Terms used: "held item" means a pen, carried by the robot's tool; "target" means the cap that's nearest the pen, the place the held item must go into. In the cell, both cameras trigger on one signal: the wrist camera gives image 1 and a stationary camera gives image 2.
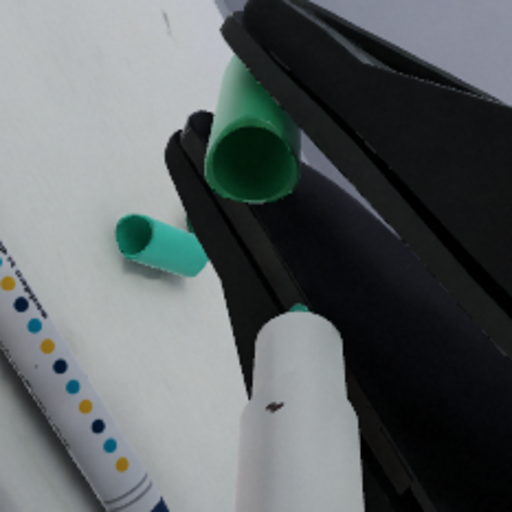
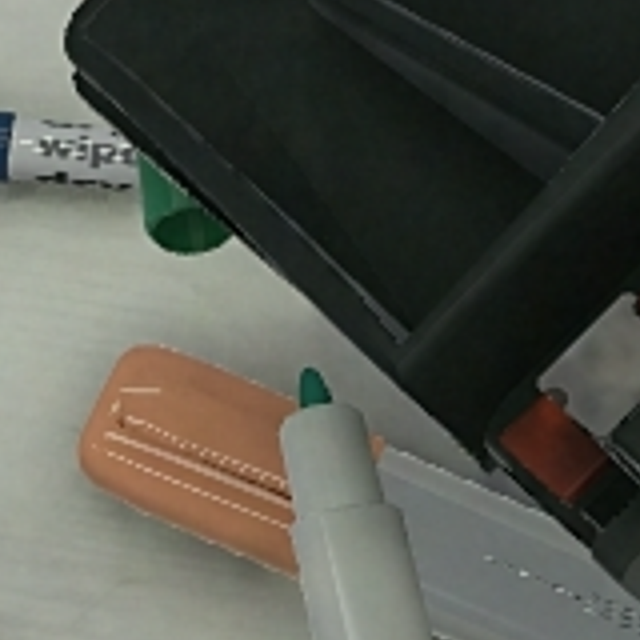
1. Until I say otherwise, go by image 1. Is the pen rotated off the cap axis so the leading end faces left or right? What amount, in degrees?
1 deg left
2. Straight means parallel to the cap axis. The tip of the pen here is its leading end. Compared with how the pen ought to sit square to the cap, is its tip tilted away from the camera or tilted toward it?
Toward it
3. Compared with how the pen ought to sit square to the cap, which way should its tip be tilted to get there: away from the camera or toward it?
Away from the camera
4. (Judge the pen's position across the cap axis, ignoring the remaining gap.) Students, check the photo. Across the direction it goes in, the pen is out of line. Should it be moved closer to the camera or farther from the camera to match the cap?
Closer
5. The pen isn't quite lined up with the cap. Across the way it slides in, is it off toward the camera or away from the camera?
away
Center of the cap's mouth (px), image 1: (252, 164)
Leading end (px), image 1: (298, 307)
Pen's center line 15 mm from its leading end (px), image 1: (299, 395)
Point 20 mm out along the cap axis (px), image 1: (244, 241)
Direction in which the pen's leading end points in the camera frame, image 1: [-0.01, -0.60, 0.80]
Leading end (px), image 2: (307, 367)
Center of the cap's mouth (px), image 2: (194, 230)
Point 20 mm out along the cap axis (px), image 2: (213, 383)
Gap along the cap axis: 19.4 mm
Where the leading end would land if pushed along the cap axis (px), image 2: (285, 218)
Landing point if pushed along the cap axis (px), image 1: (299, 227)
